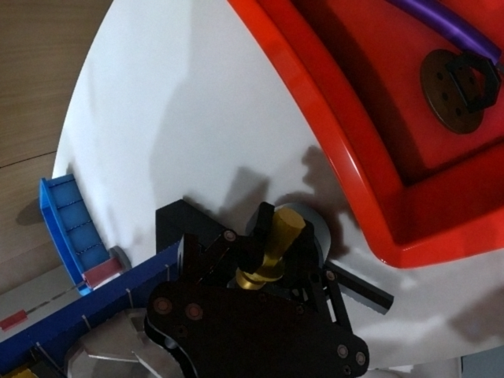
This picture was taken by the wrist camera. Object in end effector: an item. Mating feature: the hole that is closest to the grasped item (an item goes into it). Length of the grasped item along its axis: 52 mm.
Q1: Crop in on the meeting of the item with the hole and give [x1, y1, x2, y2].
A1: [160, 180, 310, 330]
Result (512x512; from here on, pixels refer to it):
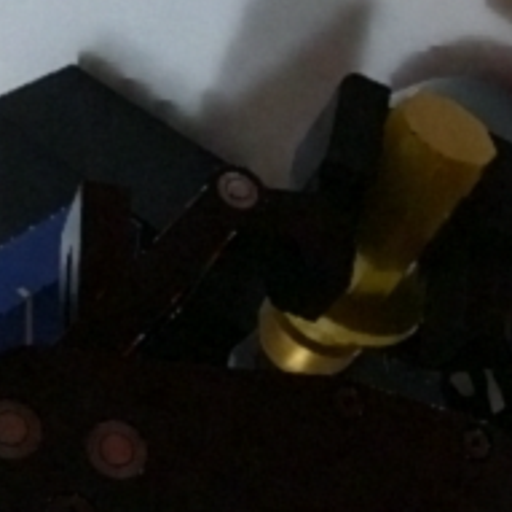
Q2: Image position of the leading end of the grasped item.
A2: (298, 344)
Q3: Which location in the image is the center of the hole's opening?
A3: (315, 375)
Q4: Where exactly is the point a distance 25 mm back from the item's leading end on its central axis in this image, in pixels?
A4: (363, 252)
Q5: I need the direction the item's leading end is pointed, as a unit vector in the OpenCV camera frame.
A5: [-0.42, 0.78, 0.46]
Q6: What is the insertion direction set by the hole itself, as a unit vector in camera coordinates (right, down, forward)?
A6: [-0.21, 0.86, 0.47]
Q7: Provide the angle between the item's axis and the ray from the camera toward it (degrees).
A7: 45
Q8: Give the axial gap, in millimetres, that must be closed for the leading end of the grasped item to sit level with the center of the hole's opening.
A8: 7.7 mm
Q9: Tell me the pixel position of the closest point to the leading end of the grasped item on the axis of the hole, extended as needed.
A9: (324, 348)
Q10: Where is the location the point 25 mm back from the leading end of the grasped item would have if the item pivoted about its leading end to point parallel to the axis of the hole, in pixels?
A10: (330, 241)
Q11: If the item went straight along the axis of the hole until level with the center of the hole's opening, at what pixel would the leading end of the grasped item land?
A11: (289, 371)
